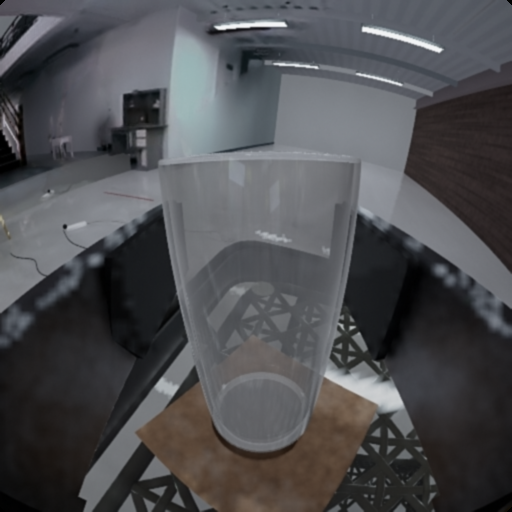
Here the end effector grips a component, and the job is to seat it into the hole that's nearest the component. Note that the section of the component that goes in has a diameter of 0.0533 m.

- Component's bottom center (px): (261, 410)
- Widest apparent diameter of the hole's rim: 96 px
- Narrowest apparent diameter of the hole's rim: 83 px
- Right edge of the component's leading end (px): (309, 418)
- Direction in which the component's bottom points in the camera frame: [0.02, 0.92, 0.38]
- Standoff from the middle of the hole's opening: 7.0 mm
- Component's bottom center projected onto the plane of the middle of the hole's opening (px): (259, 415)
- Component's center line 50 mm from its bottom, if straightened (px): (275, 361)
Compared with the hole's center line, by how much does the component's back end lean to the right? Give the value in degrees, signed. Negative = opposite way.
-8
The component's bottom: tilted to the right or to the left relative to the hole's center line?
Right
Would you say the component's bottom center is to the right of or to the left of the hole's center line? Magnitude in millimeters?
Right, 0.3 mm
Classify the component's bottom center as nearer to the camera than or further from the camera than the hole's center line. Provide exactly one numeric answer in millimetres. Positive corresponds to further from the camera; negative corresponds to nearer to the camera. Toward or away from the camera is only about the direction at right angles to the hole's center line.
-0.1
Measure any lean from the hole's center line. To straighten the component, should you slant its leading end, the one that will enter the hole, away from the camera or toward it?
away
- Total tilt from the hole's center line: 11 deg
